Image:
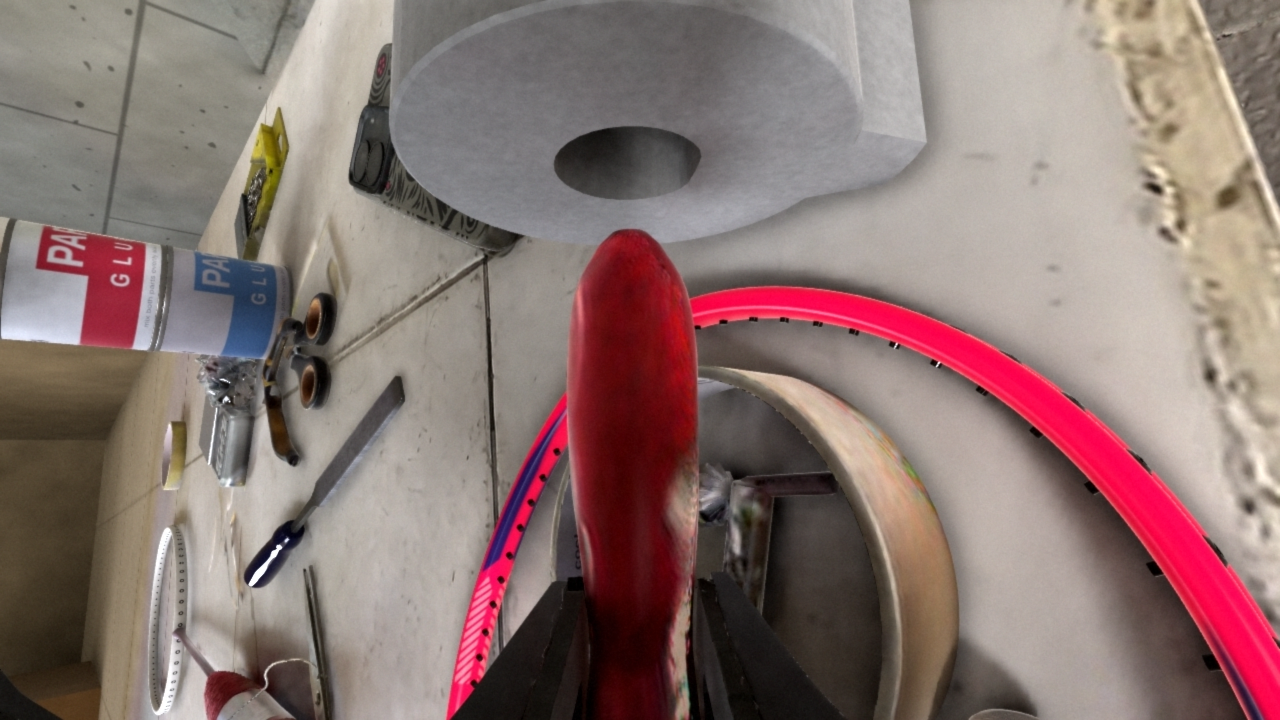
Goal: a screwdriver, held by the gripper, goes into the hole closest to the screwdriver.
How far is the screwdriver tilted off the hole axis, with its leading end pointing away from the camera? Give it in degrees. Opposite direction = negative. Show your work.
If it were straight, the screwdriver would be seen about 68° from end-on
It's seen about 71° from end-on
Its rear end leans 71 - 68 = 3° away from the camera, so its leading end points toward the camera
So: -3

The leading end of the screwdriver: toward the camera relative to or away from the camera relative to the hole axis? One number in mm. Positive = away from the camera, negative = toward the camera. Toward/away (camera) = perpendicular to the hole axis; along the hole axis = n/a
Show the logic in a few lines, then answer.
Leading end at [629, 233], hole at [628, 167]
Gap along the axis ≈ 14.4 mm
Pushed straight in, it lands at [626, 149]
Its miss has a component of 17.7 px toward the camera
Scale that way ≈ 2.98 px/mm
Offset = 17.7 / 2.98 = 5.9 mm
So: -5.9
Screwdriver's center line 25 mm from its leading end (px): [633, 388]
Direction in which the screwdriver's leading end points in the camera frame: [-0.03, -0.99, 0.12]
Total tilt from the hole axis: 3°
